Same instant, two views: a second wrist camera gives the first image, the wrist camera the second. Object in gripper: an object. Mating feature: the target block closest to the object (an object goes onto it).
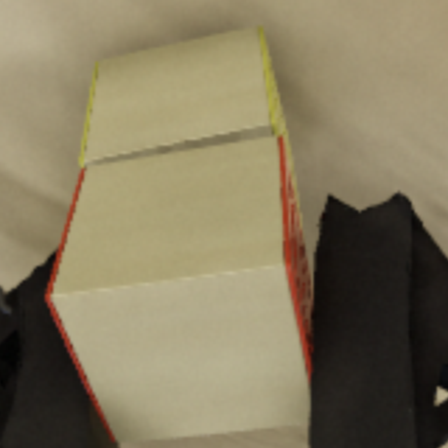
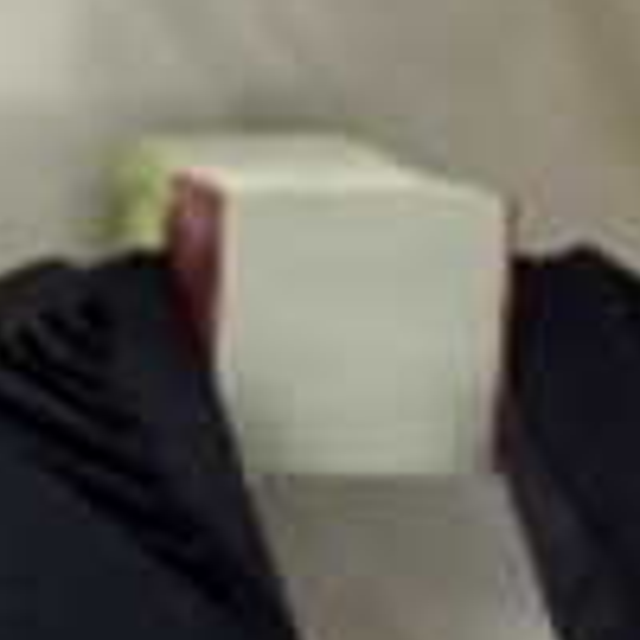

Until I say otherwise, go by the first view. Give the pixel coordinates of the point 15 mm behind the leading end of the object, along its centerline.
x=196, y=293

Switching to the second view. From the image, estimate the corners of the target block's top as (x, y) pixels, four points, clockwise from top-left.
x=160, y=170, x=418, y=169, x=400, y=408, x=151, y=411

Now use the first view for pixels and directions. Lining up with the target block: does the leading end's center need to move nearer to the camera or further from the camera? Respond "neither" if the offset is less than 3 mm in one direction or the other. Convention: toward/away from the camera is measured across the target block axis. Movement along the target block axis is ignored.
neither

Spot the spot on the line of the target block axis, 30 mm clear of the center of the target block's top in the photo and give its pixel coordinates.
x=200, y=365

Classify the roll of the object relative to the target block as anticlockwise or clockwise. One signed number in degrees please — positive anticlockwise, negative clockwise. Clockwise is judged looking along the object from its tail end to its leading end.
-1

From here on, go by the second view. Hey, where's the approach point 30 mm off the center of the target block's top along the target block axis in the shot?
x=355, y=360

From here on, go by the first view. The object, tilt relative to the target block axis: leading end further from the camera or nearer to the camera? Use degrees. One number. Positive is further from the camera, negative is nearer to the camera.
6

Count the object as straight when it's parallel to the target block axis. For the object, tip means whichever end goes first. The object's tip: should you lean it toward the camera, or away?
toward

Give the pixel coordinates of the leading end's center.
x=201, y=228

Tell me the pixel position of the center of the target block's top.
x=198, y=213

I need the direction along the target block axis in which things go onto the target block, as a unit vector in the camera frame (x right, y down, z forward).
[-0.01, -0.64, 0.77]

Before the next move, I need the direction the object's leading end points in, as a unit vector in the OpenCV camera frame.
[0.04, -0.56, 0.83]

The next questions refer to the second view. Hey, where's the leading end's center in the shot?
x=295, y=297

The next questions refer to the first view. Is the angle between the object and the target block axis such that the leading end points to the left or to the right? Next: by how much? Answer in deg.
3° right

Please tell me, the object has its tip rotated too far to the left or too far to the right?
Too far to the right.

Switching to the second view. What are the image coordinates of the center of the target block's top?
x=283, y=292

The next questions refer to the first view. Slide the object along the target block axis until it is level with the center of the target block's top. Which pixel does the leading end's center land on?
x=201, y=211

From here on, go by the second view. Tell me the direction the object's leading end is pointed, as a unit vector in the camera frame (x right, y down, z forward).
[-0.03, -0.14, 0.99]

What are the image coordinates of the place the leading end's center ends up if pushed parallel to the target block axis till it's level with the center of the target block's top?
x=287, y=289
